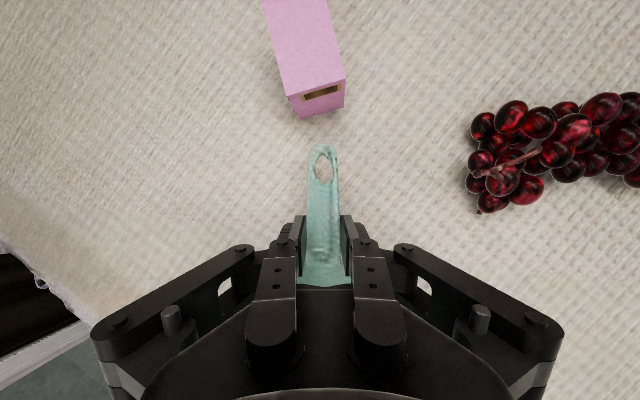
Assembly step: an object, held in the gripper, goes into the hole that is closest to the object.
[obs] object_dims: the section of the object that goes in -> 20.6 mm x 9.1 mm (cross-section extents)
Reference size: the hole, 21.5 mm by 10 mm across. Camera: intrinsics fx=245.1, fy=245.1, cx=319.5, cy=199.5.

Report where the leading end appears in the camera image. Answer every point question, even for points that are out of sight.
(322, 143)
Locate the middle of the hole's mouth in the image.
(320, 92)
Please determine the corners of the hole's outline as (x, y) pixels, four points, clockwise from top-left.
(303, 94), (337, 84), (337, 90), (305, 100)
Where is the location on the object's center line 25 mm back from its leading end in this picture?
(323, 182)
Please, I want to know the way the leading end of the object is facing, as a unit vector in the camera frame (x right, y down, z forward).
[-0.01, -1.00, -0.04]
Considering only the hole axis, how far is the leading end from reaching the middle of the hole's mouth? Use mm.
30.6 mm
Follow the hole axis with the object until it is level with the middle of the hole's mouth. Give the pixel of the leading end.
(310, 97)
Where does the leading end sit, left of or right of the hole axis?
Left
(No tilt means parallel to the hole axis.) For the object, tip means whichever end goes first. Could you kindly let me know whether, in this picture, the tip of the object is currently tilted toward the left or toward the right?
The tip is tilted toward the right.
